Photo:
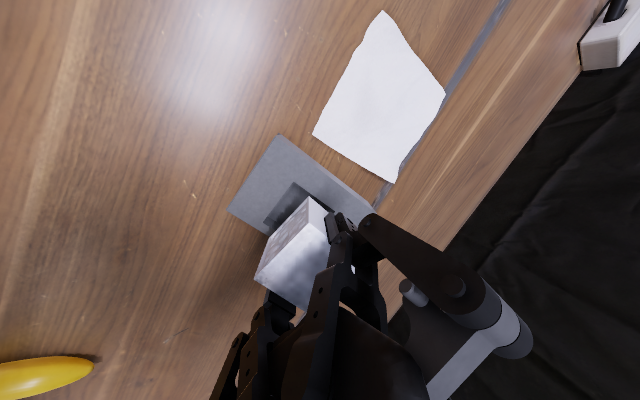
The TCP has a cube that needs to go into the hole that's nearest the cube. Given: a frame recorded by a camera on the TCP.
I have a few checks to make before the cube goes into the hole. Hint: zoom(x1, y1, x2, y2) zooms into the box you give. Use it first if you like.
zoom(240, 120, 400, 280)
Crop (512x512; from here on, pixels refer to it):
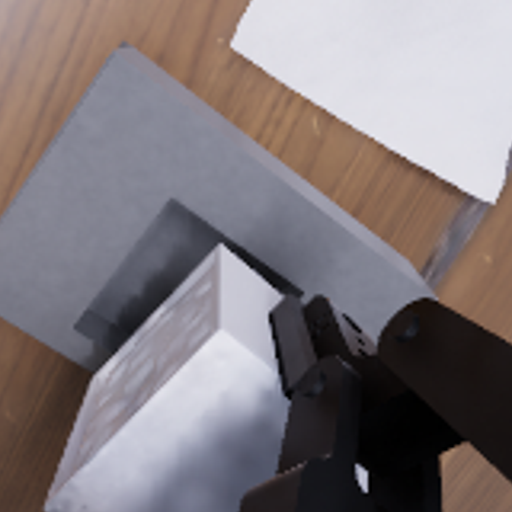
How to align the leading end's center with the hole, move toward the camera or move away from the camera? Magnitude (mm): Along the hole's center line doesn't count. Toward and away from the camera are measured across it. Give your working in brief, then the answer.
Leading end at (224, 368), hole at (188, 310)
Gap along the axis ≈ 30.9 mm
Pushed straight in, it lands at (224, 319)
Its miss has a component of 6.3 px away from the camera
Scale that way ≈ 2.77 px/mm
Offset = 6.3 / 2.77 = 2.3 mm
Answer: Toward, 2.3 mm
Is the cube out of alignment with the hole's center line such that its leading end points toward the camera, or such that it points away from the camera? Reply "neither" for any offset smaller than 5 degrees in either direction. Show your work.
Leading end at (224, 368)
50 mm back along its center line: (226, 492)
If it were straight, that would be at (223, 495)
The difference has a component of 3.4 px toward the camera
At about 3.95 px/mm, that's 3.4 / 3.95 = 0.9 mm
Its tail end leans asin(0.9 / 50) = 1° that way, so its leading end points away from the camera
Answer: neither
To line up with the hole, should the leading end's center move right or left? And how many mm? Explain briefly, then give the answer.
Leading end at (224, 368), hole at (188, 310)
Gap along the axis ≈ 30.9 mm
Pushed straight in, it lands at (224, 319)
Its miss has a component of 36.6 px right
Scale that way ≈ 3.07 px/mm
Offset = 36.6 / 3.07 = 11.9 mm
Answer: Left, 11.9 mm
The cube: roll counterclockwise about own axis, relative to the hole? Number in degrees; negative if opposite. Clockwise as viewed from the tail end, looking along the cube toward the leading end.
-5
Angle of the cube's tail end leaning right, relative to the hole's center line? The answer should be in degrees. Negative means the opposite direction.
0
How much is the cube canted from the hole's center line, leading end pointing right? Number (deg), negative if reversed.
0
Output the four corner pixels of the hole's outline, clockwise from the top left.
(171, 196), (305, 292), (203, 410), (72, 328)
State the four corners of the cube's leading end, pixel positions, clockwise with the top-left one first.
(220, 241), (355, 357), (227, 477), (90, 378)
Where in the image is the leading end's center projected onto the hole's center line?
(182, 358)
